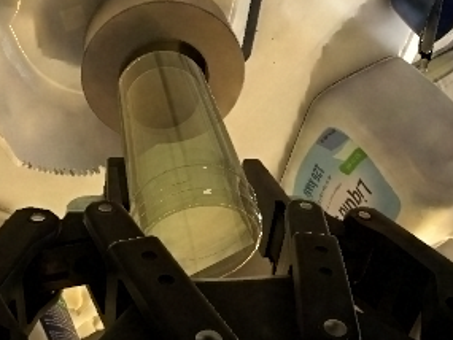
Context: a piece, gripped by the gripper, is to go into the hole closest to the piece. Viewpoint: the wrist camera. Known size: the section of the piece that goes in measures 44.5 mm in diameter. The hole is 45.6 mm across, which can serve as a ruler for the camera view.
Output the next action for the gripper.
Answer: Tilt the piece's rear end 4° to the left, pivoting on its leading end. Move the piece 2 mm to the right and 4 mm toward the viewer. Then push it straight in.

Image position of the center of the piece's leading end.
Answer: (161, 89)

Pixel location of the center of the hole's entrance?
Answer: (163, 79)

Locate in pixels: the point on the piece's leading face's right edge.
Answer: (204, 83)

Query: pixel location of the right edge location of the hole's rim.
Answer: (209, 73)

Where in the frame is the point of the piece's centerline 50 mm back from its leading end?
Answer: (176, 150)

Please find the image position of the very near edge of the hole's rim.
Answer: (158, 38)

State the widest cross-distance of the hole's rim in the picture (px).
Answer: 91 px

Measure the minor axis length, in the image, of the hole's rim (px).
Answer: 78 px

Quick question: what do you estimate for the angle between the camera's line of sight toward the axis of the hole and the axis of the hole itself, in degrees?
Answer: 30°

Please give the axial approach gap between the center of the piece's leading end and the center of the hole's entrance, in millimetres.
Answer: 4 mm

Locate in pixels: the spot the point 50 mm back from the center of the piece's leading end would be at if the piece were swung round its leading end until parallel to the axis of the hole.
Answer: (168, 154)

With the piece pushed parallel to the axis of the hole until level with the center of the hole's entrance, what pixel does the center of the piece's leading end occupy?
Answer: (160, 85)
